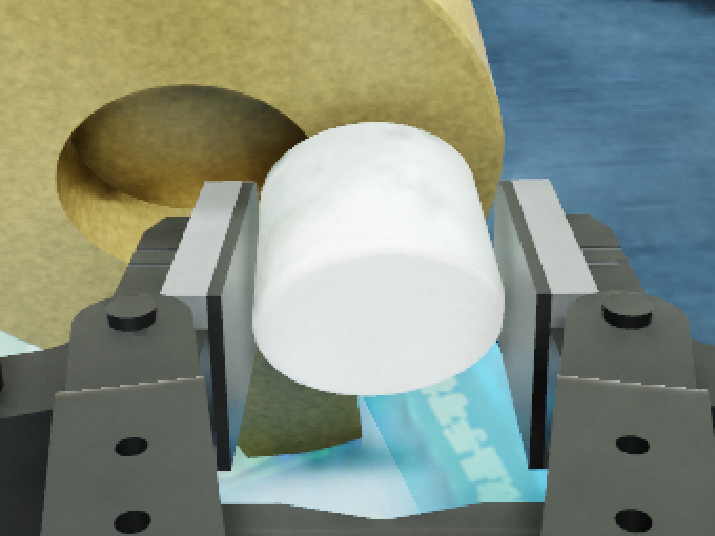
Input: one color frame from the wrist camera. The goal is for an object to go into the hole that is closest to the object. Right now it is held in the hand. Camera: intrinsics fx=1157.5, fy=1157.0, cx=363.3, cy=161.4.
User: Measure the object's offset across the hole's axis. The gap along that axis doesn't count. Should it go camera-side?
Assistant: Yes.
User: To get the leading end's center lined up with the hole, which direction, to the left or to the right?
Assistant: left
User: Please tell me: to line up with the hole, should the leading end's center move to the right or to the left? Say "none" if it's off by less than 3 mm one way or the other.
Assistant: left
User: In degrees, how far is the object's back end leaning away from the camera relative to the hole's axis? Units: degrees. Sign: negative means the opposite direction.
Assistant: 2
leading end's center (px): [367, 196]
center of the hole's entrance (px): [191, 186]
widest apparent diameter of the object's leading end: 214 px
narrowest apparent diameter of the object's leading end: 144 px
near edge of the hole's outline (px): [179, 84]
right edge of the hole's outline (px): [323, 180]
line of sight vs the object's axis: 48 deg
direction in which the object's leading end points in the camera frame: [-0.07, -0.72, 0.69]
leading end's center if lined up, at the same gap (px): [190, 202]
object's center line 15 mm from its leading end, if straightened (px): [377, 275]
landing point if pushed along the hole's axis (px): [365, 181]
